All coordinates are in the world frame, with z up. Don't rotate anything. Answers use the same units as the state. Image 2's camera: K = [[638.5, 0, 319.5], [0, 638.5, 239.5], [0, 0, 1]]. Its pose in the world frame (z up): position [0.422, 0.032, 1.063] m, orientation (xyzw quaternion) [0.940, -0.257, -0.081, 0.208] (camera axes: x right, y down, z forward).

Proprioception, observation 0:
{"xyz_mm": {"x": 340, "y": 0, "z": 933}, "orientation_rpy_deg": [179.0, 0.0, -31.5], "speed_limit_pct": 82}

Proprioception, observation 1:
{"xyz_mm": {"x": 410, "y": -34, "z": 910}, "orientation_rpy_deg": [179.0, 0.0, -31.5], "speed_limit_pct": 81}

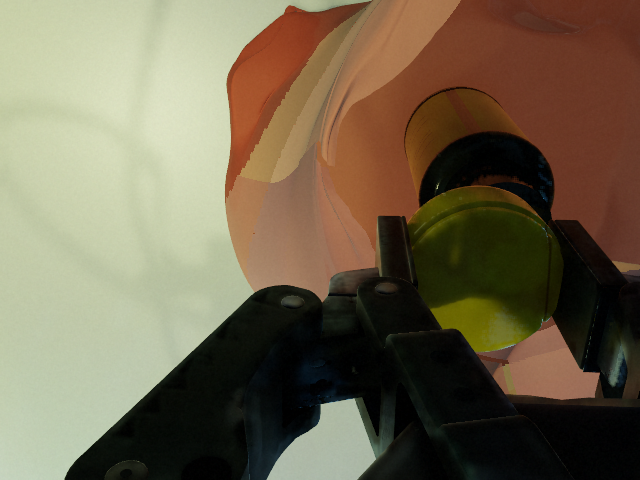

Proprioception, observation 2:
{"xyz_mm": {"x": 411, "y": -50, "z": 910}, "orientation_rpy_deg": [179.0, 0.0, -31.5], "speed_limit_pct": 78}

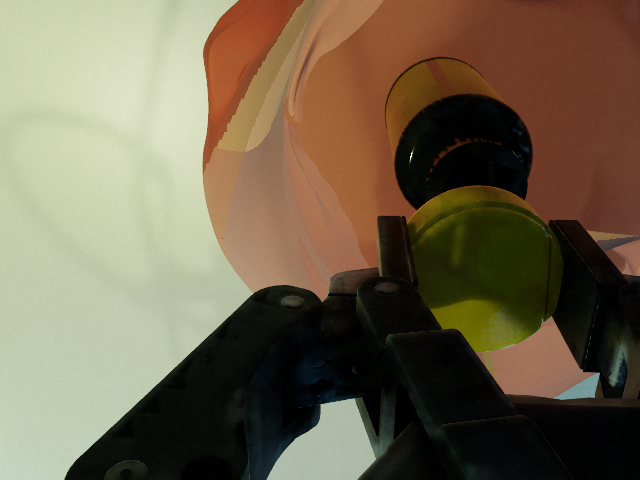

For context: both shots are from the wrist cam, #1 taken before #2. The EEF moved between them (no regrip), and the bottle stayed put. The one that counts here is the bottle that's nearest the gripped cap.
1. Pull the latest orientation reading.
[179.0, 0.0, -31.5]

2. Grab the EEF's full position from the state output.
{"x": 411, "y": -50, "z": 910}

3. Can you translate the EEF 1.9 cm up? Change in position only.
{"x": 0, "y": 0, "z": 19}
